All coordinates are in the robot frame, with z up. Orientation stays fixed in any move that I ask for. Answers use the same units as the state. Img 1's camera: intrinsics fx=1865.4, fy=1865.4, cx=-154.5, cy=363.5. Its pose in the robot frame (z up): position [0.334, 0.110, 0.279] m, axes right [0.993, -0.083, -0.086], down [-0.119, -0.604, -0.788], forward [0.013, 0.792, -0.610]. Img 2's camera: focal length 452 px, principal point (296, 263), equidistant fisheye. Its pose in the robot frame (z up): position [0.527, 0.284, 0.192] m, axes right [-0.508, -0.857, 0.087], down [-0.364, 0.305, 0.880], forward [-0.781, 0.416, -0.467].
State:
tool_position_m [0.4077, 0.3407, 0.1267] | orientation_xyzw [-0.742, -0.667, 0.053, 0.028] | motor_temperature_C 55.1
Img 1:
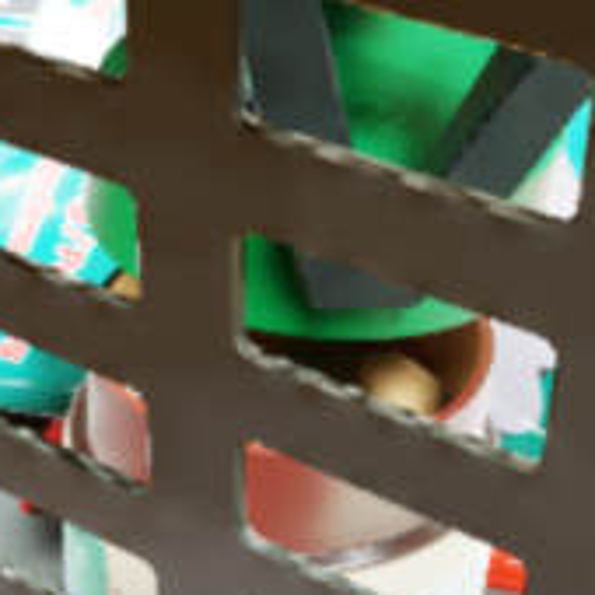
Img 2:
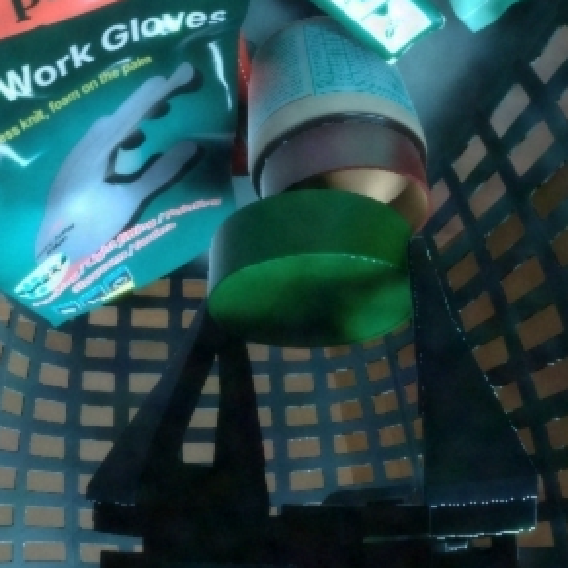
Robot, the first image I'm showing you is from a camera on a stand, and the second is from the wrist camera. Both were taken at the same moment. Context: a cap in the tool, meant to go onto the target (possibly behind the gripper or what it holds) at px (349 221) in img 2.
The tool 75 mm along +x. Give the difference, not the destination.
[0.0750, 0.0000, 0.0000]

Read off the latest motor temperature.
55.1 C

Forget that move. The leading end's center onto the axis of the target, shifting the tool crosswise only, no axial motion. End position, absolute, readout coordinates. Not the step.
[0.4017, 0.3282, 0.1267]
